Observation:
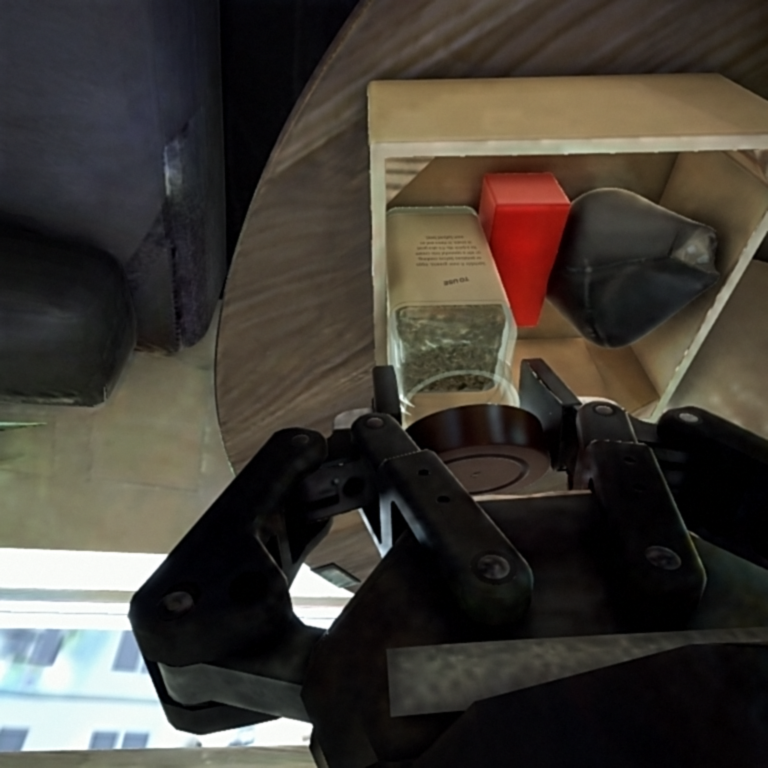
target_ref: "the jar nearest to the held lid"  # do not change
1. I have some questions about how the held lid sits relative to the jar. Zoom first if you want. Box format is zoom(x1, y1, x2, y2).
zoom(310, 280, 570, 540)
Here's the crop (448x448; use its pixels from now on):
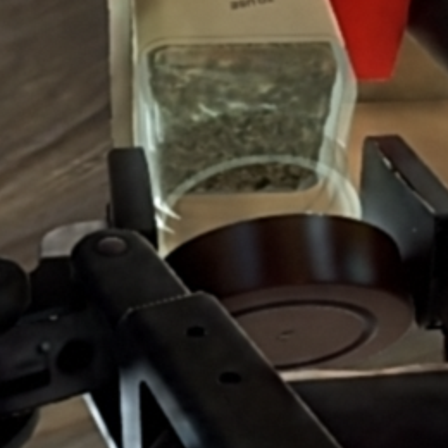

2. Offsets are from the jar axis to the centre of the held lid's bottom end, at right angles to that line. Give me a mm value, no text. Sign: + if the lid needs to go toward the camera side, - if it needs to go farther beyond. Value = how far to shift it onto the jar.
2.8

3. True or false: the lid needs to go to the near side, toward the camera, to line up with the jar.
True

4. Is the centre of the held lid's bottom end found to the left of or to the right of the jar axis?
right

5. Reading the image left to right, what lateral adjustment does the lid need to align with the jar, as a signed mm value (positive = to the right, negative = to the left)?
-1.5 mm

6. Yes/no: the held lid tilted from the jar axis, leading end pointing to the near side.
yes

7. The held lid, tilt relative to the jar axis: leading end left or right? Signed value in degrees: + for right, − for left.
2

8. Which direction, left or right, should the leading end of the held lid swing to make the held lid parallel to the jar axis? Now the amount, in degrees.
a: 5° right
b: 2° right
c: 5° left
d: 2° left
d
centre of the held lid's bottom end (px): [273, 274]
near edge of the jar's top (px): [242, 156]
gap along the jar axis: 8.8 mm
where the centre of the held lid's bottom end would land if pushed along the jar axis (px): [266, 237]
